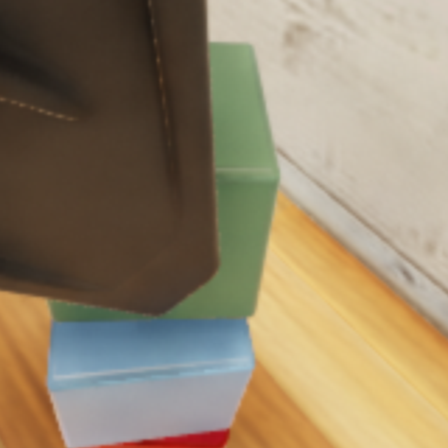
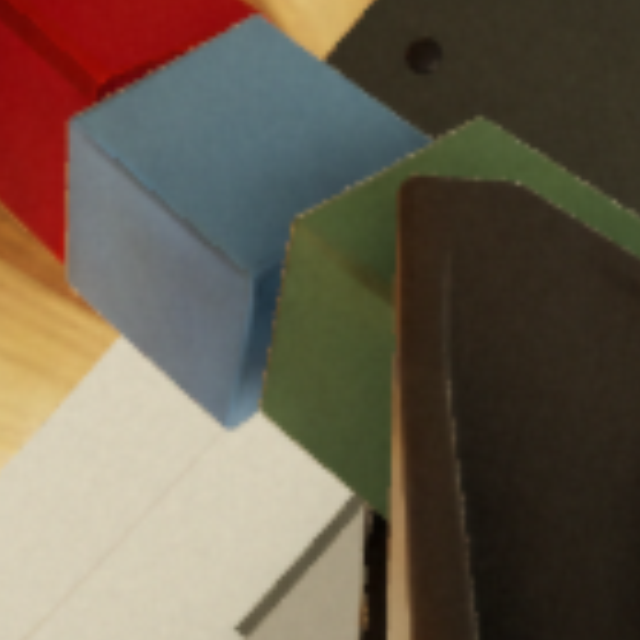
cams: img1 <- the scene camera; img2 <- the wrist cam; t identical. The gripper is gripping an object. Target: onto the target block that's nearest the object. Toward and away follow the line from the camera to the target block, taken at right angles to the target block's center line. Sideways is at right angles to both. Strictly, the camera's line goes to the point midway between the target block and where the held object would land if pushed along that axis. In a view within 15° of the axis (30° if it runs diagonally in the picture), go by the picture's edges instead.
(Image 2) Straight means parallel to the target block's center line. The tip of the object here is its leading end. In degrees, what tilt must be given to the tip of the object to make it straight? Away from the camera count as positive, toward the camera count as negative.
-6°
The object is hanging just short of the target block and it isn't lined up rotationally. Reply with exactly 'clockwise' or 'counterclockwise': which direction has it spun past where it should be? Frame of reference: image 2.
clockwise
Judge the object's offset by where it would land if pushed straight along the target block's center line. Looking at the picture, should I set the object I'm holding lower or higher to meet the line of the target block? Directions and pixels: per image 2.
lower
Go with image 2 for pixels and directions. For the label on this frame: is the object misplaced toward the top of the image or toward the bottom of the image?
Top
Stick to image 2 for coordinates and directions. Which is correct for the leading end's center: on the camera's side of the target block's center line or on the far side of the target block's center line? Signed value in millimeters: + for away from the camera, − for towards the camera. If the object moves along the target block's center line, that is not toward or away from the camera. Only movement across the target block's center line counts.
-4
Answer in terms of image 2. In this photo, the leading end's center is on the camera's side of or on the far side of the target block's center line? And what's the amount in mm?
camera's side, 4 mm
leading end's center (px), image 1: (158, 243)
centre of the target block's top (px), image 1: (149, 283)
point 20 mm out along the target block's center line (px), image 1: (152, 202)
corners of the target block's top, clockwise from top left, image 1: (57, 213), (227, 206), (258, 366), (43, 388)
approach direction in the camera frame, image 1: [-0.12, 0.68, 0.72]
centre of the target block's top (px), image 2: (335, 295)
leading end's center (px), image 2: (367, 262)
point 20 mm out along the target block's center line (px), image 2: (476, 404)
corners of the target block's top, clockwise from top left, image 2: (255, 281), (444, 142), (398, 305), (228, 439)
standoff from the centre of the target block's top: 2 mm
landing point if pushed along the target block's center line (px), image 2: (354, 252)
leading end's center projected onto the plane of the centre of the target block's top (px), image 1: (157, 250)
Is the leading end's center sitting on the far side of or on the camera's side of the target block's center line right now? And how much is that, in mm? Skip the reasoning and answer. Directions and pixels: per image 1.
far side, 6 mm
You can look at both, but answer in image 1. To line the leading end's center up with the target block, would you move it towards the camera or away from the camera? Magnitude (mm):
towards, 6 mm
